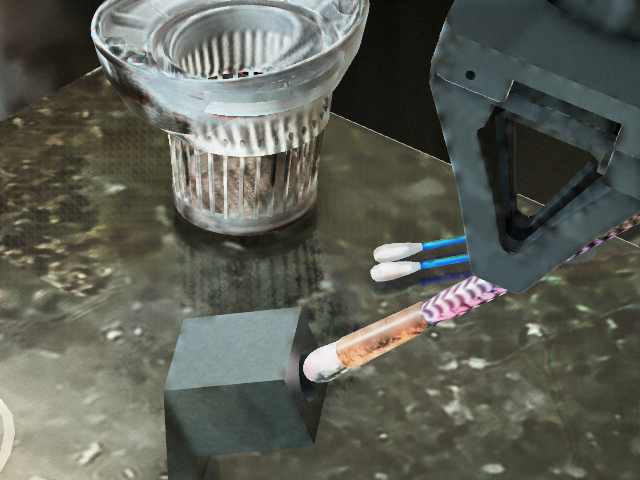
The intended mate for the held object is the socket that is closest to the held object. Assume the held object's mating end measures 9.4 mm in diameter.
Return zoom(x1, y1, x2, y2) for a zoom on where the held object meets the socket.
zoom(270, 300, 430, 460)
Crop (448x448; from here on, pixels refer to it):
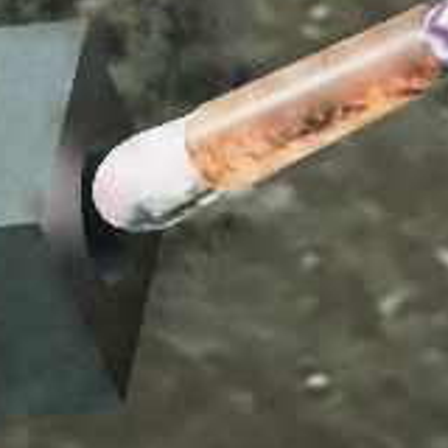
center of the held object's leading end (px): (103, 204)
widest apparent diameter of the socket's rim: 145 px
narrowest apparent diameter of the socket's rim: 49 px
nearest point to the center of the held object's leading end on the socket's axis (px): (114, 211)
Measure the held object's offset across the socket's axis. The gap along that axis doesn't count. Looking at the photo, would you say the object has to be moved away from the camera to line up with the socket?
Yes
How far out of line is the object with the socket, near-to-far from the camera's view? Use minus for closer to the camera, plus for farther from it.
-3.1 mm
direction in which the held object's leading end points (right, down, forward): [-0.71, 0.37, 0.59]
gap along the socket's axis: 0.8 mm
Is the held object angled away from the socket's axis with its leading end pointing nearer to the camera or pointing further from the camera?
further
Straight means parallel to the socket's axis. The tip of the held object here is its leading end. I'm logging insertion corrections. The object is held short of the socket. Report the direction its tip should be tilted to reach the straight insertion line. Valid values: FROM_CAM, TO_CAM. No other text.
TO_CAM
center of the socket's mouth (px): (106, 212)
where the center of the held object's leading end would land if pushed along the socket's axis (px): (95, 205)
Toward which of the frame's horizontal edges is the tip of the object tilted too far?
Toward the bottom edge
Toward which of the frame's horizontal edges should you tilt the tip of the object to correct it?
Toward the top edge
